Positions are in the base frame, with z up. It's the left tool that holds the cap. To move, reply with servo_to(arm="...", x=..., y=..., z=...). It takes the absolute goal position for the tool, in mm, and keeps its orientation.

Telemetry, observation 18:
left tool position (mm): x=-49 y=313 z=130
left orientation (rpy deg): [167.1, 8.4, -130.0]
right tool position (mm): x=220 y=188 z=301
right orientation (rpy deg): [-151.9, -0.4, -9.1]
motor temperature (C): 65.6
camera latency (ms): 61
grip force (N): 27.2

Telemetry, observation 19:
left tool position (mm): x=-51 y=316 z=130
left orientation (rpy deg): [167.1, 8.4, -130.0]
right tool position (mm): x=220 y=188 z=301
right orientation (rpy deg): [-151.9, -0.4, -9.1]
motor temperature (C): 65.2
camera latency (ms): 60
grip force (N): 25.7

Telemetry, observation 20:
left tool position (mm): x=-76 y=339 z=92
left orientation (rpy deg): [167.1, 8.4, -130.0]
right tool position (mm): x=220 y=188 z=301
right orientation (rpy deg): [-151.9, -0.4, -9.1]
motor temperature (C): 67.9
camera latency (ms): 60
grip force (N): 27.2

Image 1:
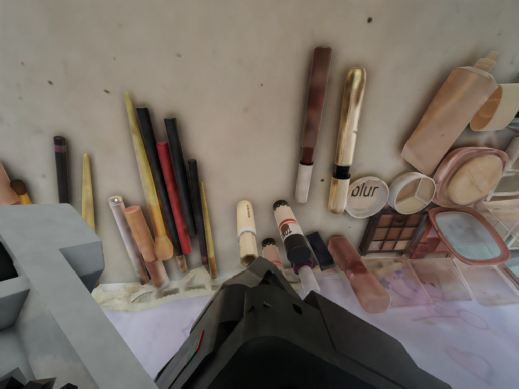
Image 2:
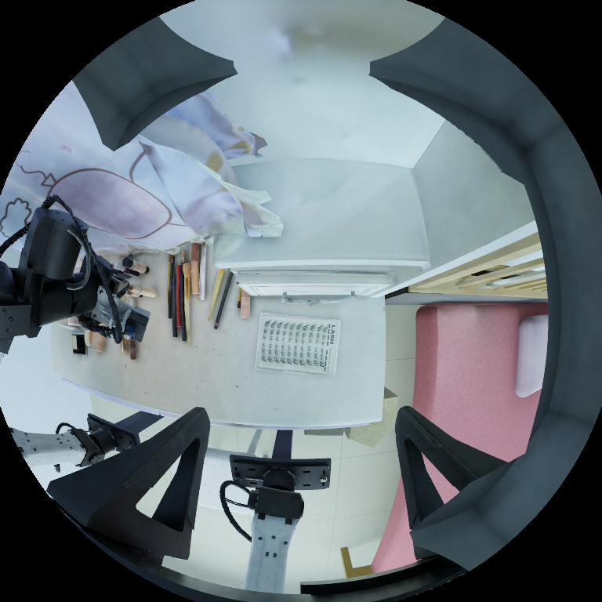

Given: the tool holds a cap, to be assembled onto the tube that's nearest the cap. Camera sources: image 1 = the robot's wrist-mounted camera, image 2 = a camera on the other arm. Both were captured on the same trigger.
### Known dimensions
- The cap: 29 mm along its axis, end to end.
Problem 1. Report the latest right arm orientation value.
[-151.9, -0.4, -9.1]
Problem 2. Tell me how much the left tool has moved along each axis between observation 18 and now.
x=-27 y=26 z=-38
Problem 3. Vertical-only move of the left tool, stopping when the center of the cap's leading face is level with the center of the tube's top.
servo_to(arm="left", x=-76, y=339, z=87)
